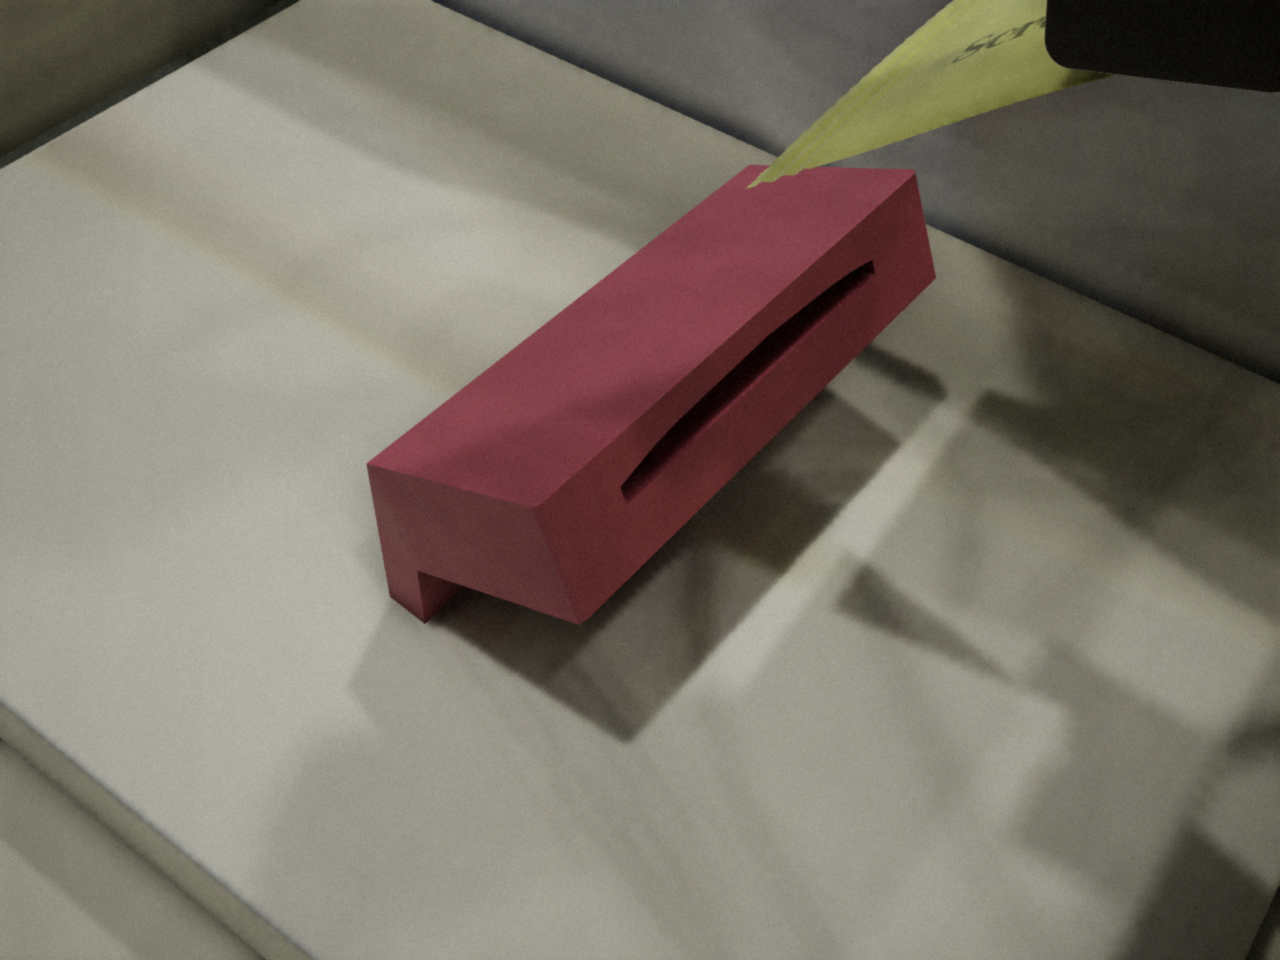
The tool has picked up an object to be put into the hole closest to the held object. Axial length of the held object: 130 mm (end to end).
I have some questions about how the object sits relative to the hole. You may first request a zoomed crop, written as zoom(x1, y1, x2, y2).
zoom(530, 0, 1280, 750)
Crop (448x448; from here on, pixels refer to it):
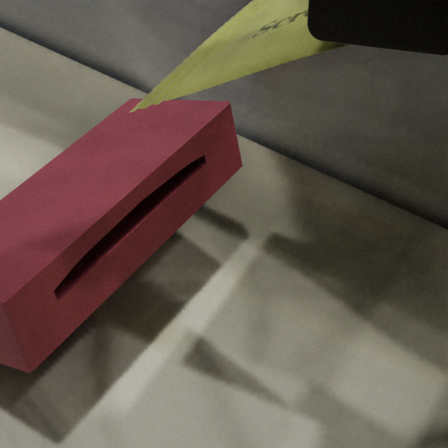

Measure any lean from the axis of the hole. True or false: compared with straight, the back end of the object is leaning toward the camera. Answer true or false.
true

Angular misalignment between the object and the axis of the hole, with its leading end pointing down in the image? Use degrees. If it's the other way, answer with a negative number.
12.6

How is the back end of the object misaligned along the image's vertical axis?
Tilted up

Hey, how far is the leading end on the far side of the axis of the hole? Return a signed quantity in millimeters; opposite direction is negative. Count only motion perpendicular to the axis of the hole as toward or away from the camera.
-3

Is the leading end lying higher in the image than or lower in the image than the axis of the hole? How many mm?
Higher, 38 mm

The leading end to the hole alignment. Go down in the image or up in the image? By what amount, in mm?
Down, 38 mm
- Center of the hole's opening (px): (135, 217)
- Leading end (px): (197, 48)
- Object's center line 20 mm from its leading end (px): (280, 23)
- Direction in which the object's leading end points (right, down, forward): [-0.71, 0.05, 0.71]
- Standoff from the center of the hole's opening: 16 mm
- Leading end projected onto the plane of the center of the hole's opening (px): (139, 49)
